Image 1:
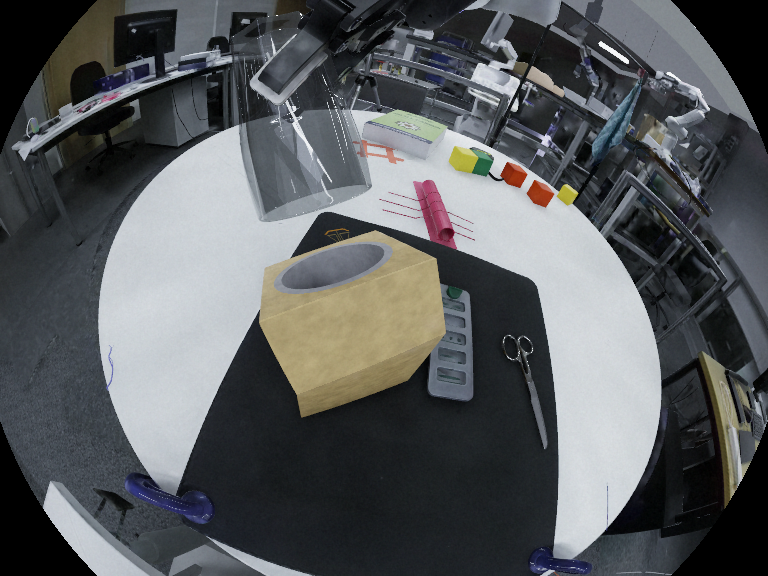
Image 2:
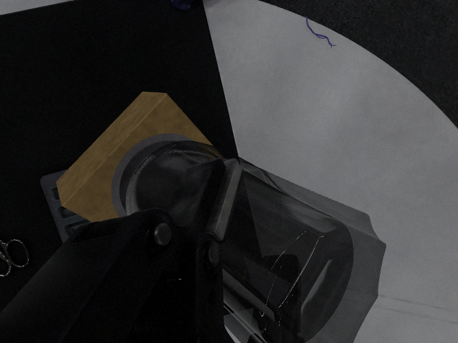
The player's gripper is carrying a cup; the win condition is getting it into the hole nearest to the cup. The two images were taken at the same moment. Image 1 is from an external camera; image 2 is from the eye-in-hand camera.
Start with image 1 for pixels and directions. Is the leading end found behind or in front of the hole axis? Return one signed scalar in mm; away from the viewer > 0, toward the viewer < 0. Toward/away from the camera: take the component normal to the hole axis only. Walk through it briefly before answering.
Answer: Image 1: leading end at x=314, y=200, hole at x=331, y=263
Image 2: leading end at x=183, y=195, hole at x=167, y=185
Let g be the gap along the axis, d the offset away from image 1's camera, and s the offset to the right in image 1
s ≈ 0.6 mm
In image 1 it looks 42.8 mm out along the axis: 0.95 g + 0.31 d = 42.8
In image 2 it looks 13.2 mm out along the axis: 0.5 g + 0.86 d - 0.12 s = 13.2
Solving: g = 49.4 mm, d = -13.3 mm
Answer: -13.3
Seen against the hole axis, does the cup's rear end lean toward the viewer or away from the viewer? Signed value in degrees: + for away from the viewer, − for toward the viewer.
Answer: -4
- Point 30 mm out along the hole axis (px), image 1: x=320, y=225
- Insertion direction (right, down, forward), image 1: [0.21, 0.88, 0.43]
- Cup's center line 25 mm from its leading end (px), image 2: x=200, y=207
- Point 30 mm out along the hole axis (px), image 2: x=182, y=197
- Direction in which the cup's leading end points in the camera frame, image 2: [-0.56, -0.21, 0.80]
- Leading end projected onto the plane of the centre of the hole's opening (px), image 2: x=157, y=176
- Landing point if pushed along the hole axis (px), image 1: x=334, y=268
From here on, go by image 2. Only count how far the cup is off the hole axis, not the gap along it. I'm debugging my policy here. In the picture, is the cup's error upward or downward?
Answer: Upward
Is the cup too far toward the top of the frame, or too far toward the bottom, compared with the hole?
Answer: Too far toward the top
